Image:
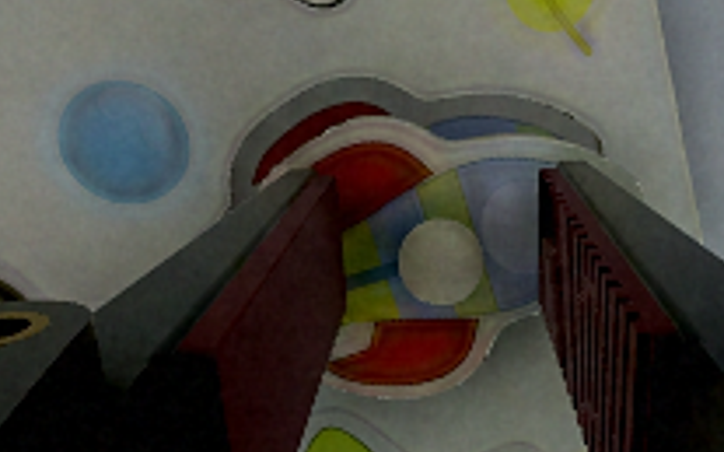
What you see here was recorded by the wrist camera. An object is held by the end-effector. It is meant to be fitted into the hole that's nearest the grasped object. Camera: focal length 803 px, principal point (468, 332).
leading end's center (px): (423, 252)
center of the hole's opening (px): (401, 215)
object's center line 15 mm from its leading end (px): (421, 277)
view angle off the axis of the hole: 12°
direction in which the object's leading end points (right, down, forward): [-0.03, -0.34, 0.94]
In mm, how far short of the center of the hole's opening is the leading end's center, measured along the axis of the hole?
Can't tell exactly when looking along the axis: probably 2 to 17 mm. A look from the side would help.
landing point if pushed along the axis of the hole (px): (418, 244)
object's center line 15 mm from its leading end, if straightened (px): (437, 275)
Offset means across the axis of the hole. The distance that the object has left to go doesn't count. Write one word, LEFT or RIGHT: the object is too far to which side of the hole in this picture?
RIGHT
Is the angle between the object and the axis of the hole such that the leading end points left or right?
right
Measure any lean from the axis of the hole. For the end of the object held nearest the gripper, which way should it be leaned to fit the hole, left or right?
right
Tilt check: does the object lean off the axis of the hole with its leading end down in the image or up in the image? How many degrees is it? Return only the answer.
up, 1°
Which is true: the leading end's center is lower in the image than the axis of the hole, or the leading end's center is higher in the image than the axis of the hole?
lower
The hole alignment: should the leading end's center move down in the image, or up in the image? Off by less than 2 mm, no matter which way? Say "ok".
up
